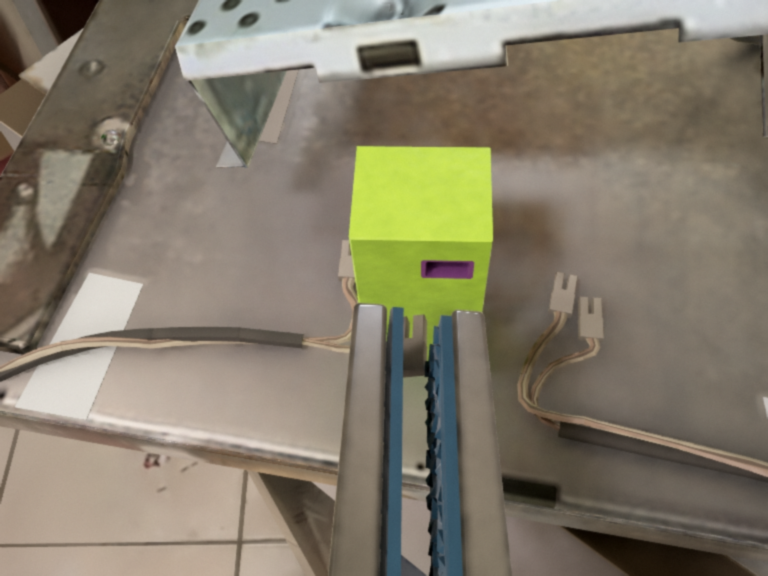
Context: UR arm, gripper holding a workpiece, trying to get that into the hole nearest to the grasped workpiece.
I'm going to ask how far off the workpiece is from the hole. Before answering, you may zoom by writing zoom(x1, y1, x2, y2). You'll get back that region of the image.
zoom(320, 210, 510, 400)
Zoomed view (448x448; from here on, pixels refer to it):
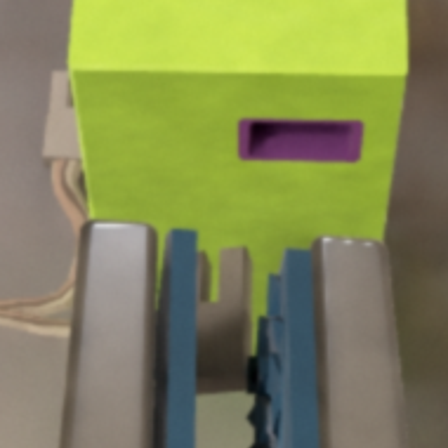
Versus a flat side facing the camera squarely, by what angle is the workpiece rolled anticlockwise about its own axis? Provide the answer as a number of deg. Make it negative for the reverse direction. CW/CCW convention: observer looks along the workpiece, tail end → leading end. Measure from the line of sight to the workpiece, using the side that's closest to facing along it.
16
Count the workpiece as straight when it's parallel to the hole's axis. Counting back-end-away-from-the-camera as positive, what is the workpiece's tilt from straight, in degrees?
-5 degrees
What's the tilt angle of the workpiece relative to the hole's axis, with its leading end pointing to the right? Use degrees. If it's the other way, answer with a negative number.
0
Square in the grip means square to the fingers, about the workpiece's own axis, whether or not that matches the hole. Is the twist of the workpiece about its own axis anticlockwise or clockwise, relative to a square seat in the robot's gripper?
anticlockwise
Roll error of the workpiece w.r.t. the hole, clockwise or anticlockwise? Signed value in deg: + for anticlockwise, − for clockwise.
14
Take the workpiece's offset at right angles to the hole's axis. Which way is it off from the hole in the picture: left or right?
Left
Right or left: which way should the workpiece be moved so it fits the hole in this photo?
right
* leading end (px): (215, 257)
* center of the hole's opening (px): (300, 140)
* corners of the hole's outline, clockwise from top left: (248, 122), (353, 124), (349, 158), (248, 156)
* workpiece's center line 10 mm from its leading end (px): (211, 354)
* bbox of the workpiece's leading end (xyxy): [177, 244, 253, 270]
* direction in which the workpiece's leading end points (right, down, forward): [0.06, -0.82, 0.58]
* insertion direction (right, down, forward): [0.05, -0.86, 0.51]
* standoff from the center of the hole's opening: 12.5 mm
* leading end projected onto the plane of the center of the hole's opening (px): (220, 139)
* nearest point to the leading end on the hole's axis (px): (299, 259)
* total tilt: 5 deg
